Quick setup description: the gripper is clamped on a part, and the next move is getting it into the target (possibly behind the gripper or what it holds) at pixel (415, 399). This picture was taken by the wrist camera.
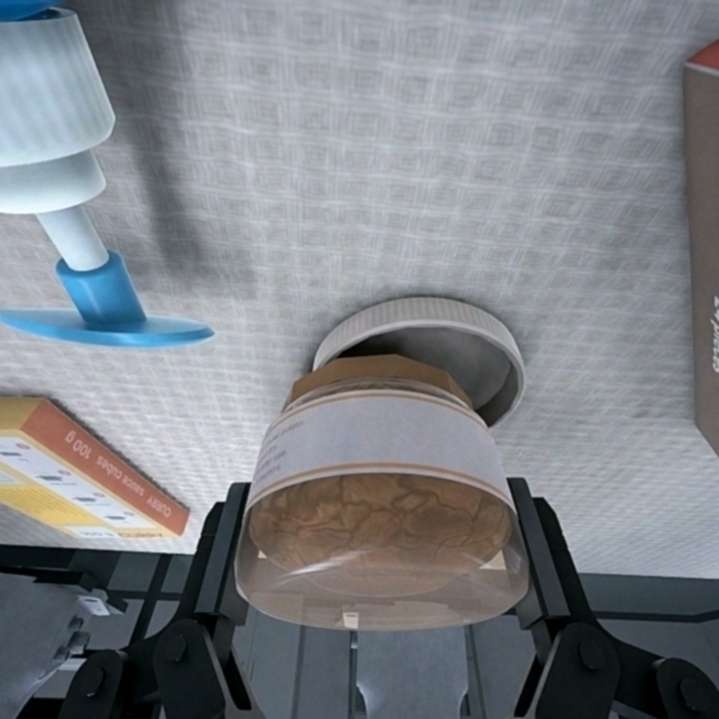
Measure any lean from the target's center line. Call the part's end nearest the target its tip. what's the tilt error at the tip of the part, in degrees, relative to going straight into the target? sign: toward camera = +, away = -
-3°
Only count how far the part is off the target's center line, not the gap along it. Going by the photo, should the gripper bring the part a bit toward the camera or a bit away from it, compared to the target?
A bit toward the camera, 8 mm.
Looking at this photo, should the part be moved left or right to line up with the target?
It should be moved right.
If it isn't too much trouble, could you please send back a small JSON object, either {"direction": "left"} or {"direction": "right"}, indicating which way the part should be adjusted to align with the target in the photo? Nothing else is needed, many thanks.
{"direction": "right"}
